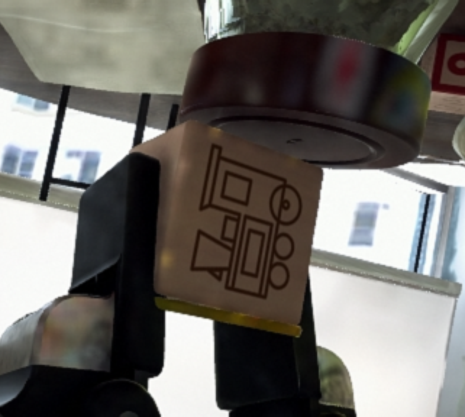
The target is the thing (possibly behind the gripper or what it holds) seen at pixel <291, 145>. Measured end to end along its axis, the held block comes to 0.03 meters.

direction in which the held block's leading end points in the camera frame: [0.22, -0.96, 0.16]
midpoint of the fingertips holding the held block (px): (189, 201)
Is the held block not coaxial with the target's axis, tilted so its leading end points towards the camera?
no
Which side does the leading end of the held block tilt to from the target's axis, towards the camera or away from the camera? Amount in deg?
5° away
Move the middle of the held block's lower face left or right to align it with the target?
right
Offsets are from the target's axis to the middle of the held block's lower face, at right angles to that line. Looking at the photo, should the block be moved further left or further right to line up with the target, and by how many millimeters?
Further right, 12.8 mm
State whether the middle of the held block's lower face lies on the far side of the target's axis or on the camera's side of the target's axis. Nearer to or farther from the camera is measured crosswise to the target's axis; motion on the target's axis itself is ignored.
camera's side
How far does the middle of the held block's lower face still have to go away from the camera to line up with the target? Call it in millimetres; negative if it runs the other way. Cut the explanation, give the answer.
3.0
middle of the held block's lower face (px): (220, 157)
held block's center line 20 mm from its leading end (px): (198, 259)
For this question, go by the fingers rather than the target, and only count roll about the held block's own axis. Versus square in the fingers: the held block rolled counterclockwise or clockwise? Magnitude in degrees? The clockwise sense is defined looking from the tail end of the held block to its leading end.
10° counterclockwise
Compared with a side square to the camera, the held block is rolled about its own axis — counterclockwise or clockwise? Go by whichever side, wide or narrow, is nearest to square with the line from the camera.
clockwise
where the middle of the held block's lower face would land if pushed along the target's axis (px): (225, 130)
